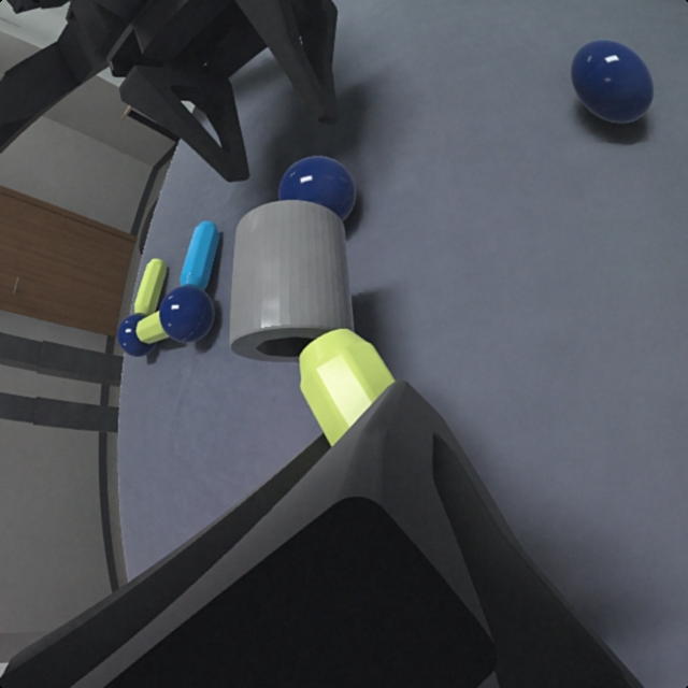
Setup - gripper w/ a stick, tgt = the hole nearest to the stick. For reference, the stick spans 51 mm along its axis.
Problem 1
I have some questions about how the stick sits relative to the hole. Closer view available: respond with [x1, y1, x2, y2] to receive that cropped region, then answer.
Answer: [210, 250, 460, 500]
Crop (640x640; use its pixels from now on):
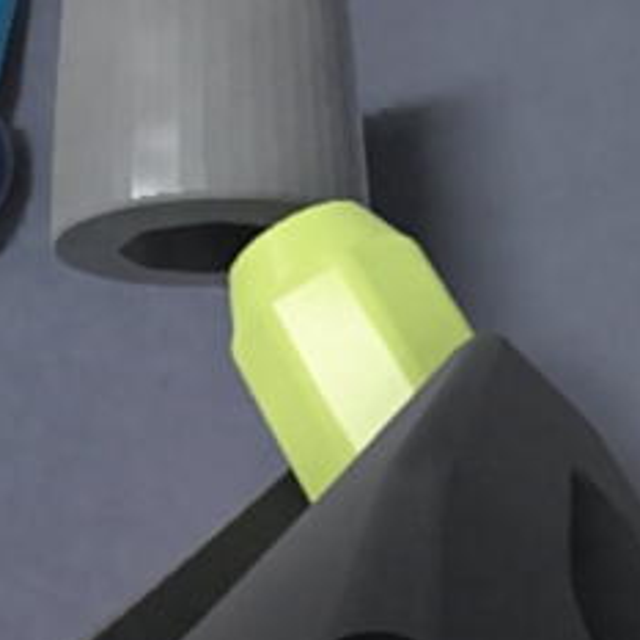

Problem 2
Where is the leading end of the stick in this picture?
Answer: (296, 246)

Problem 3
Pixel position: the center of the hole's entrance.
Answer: (211, 250)

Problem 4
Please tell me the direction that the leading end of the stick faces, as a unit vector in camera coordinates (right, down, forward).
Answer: [-0.48, -0.80, 0.36]

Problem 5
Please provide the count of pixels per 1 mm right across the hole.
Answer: 9.4

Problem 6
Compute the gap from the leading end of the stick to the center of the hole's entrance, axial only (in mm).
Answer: 3.9

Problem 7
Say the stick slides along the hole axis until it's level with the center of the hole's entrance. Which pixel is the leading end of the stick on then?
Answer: (293, 205)

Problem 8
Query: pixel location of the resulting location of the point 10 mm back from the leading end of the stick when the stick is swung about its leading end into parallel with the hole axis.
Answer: (303, 356)

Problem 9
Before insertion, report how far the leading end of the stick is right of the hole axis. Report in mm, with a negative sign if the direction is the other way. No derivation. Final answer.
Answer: 8.3

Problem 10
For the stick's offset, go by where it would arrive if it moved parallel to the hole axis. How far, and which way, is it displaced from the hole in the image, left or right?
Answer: 8.3 mm right

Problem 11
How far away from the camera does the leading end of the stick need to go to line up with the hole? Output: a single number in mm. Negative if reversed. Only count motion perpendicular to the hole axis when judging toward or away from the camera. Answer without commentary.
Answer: 13.7

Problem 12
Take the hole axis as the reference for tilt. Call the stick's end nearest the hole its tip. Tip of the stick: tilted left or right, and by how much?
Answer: Left by 23.8°

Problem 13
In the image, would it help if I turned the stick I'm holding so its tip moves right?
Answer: Yes

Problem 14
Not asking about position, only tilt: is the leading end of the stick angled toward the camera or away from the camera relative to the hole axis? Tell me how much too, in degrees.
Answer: 10.1° away

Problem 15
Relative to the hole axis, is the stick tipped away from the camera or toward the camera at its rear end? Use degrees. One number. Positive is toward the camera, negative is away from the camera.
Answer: 10.1
